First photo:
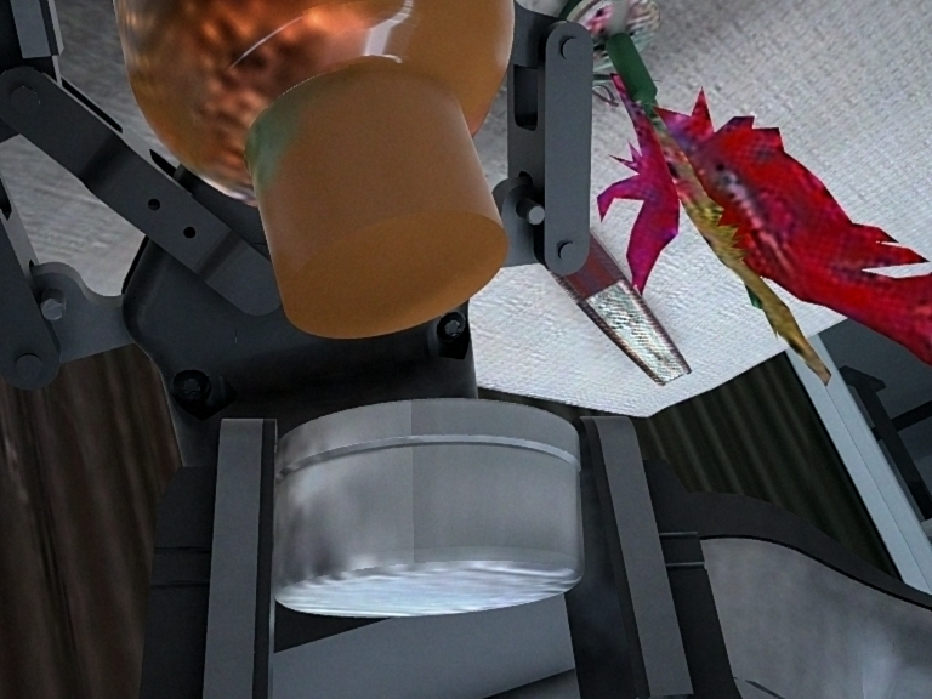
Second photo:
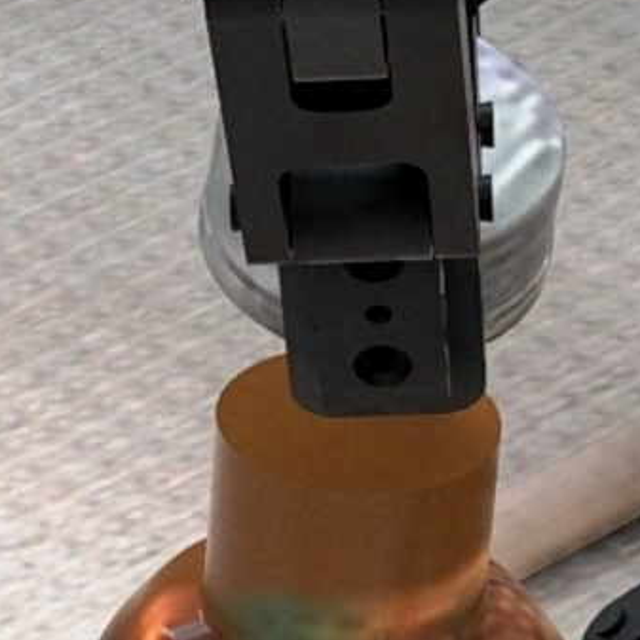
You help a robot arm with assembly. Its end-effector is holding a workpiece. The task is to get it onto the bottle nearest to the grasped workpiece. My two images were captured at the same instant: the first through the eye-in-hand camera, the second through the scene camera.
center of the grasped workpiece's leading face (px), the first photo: [426, 450]
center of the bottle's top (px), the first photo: [398, 279]
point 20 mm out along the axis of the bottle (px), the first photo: [441, 402]
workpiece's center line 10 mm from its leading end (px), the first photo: [430, 524]
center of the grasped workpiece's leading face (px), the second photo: [373, 241]
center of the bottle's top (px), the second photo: [358, 417]
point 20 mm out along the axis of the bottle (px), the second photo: [368, 270]
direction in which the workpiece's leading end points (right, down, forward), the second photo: [-0.12, 0.71, 0.70]
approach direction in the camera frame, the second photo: [-0.06, 0.86, 0.50]
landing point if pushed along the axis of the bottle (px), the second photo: [360, 435]
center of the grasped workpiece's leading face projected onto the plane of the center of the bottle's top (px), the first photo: [371, 286]
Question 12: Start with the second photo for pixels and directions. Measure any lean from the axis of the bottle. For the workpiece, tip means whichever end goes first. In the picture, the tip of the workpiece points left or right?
left
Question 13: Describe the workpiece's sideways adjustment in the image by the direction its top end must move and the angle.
Left, 4°
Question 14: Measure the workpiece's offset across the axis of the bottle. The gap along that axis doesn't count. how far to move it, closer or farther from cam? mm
farther, 4.0 mm
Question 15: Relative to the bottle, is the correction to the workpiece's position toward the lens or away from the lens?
Away from the lens
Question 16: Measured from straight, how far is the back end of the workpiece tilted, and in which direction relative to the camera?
14°, toward the camera
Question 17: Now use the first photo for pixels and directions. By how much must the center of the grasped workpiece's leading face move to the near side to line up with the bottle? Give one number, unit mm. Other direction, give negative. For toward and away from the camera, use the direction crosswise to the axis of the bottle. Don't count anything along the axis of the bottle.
-0.7
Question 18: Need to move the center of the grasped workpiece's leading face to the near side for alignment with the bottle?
no
